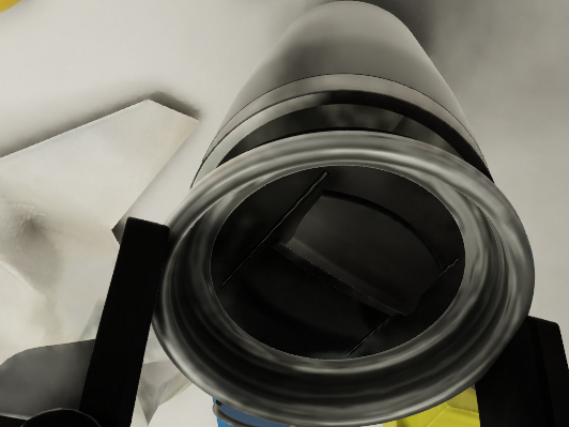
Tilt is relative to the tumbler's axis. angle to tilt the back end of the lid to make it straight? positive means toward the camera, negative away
+11°
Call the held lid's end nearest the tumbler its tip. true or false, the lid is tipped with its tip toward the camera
true
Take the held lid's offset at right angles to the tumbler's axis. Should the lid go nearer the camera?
No
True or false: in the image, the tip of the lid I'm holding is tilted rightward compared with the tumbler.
False
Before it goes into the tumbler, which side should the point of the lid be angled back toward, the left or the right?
It should be angled back toward the right.
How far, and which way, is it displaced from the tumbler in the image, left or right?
1 mm left
